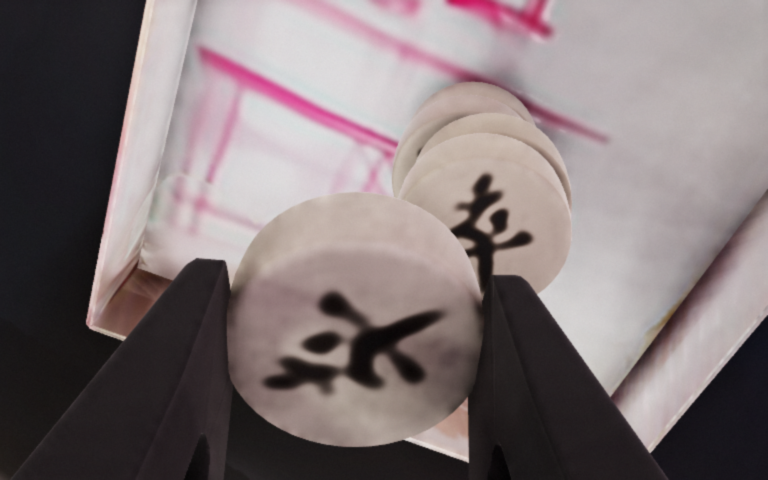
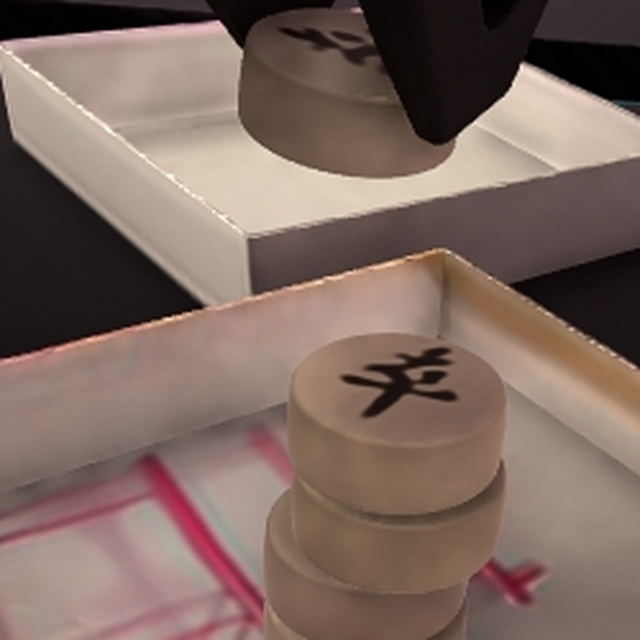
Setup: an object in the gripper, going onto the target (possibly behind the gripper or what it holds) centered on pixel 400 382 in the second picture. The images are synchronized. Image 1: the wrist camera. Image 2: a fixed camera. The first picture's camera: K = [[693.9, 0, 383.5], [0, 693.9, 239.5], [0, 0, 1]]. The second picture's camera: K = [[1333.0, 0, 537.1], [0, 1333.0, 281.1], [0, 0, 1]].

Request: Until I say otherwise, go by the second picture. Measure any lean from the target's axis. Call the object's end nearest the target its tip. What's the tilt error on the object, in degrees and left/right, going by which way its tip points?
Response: 5.4° left
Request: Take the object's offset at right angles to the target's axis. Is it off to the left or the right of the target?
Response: left
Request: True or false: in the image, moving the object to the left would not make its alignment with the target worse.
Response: False
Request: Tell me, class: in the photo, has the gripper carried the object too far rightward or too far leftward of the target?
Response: It has carried it too far leftward.
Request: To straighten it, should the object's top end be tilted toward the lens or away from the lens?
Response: Away from the lens, 4.5 degrees.
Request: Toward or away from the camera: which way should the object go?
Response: Toward the camera
